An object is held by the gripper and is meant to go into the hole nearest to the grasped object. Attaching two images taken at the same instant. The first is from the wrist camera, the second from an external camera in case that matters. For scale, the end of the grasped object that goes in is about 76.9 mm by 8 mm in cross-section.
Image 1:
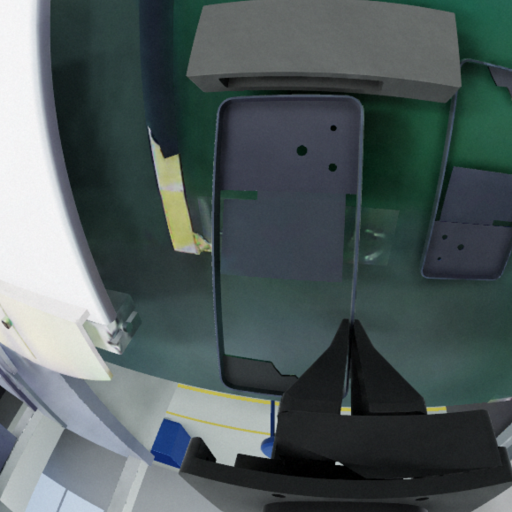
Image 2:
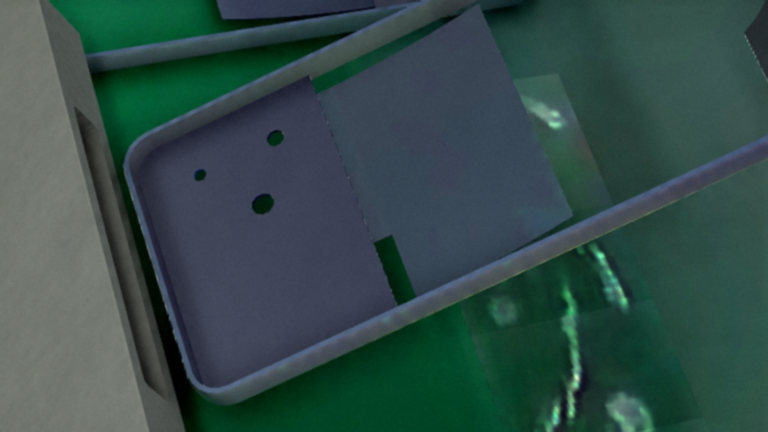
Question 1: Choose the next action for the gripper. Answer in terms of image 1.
Tilt the object's tail end 2° nearer to the camera, pivoting on its leading end. Shift the object 4.1 mm to the right and 10.1 mm nearer to the camera. Then guide it straight in.
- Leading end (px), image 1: [289, 96]
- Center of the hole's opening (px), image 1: [299, 81]
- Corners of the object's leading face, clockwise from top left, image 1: [225, 96], [356, 94], [356, 99], [229, 100]
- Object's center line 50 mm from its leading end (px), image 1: [284, 191]
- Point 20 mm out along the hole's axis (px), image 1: [295, 119]
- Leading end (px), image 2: [158, 277]
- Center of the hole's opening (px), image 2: [119, 248]
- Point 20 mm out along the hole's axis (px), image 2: [194, 212]
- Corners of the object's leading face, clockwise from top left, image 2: [117, 157], [130, 172], [202, 404], [189, 392]
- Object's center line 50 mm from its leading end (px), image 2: [349, 186]
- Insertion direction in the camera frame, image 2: [-0.89, 0.43, 0.17]
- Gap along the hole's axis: 4.2 mm
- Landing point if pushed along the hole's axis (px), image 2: [143, 285]
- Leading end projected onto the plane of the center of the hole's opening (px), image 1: [290, 88]

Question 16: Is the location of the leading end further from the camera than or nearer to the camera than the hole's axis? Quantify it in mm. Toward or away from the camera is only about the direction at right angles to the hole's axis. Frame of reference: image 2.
Further, 4.1 mm

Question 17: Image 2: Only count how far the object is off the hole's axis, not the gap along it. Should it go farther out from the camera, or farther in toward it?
Farther in toward the camera, 4.1 mm.
